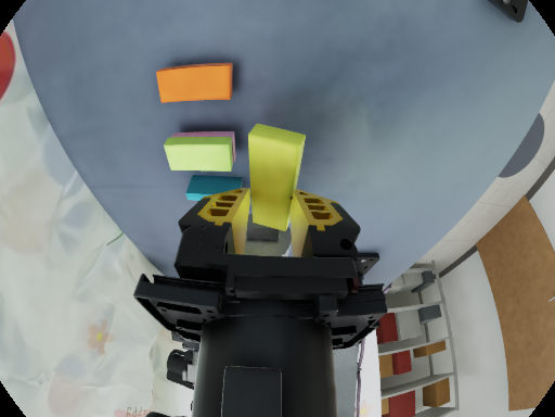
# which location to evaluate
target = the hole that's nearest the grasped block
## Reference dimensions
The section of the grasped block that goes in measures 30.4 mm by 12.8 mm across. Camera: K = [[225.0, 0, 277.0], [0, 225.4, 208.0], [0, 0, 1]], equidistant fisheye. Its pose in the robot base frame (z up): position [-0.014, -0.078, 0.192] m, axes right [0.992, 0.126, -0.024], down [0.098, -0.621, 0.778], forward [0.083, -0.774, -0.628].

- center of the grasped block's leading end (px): (271, 222)
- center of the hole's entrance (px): (261, 235)
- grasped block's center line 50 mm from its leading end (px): (273, 184)
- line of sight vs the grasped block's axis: 31°
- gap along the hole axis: 22 mm
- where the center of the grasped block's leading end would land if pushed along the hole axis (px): (270, 235)
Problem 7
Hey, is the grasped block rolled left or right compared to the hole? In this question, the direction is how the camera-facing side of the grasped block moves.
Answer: left
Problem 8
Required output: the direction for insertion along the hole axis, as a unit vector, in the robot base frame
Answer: [0.06, -1.00, 0.00]
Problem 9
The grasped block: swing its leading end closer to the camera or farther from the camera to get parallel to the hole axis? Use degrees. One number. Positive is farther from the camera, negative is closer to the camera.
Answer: -4
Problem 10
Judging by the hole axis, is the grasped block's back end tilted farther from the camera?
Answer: no
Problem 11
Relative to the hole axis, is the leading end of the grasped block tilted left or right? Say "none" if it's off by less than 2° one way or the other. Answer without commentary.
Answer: none
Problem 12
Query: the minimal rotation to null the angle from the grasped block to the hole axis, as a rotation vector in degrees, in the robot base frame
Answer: [-4, 0, -1]
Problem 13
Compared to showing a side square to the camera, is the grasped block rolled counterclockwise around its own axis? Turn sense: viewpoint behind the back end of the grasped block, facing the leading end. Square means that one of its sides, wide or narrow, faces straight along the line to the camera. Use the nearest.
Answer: no
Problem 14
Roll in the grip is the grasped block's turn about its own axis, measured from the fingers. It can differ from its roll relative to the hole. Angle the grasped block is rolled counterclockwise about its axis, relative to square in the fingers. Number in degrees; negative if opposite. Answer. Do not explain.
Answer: -17
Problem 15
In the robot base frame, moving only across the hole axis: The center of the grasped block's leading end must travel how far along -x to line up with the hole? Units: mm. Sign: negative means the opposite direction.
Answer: 8
